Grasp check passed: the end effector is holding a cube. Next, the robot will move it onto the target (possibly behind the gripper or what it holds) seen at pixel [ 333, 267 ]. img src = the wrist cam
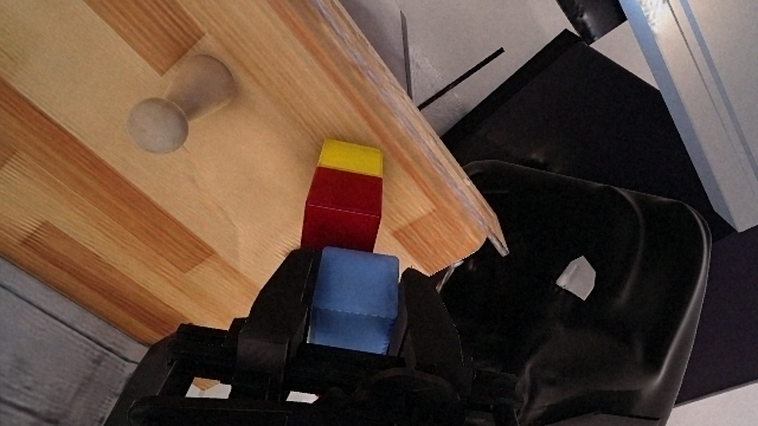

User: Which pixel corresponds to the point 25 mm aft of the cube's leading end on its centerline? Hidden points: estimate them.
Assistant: [351, 326]
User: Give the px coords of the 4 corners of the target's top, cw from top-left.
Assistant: [304, 201], [382, 215], [356, 320], [292, 311]
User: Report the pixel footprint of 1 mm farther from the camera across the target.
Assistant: 1.8
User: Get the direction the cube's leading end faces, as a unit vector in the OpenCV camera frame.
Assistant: [0.05, -0.67, 0.74]
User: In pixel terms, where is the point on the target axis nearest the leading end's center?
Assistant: [332, 273]
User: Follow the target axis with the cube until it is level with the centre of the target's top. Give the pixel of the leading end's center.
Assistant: [358, 268]
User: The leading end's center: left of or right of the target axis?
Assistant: right
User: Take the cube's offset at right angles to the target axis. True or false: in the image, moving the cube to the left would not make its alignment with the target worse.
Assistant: True
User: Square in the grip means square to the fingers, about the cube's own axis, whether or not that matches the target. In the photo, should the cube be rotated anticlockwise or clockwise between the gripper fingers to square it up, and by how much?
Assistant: It should be rotated 2° clockwise between the fingers.
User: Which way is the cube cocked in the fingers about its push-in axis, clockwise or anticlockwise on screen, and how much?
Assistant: anticlockwise, 2°
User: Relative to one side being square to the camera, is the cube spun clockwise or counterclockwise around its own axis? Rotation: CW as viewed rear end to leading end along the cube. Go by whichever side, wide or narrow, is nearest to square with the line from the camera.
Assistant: clockwise
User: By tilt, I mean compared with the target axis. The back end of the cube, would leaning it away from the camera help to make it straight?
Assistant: No
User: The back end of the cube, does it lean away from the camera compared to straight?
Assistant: Yes
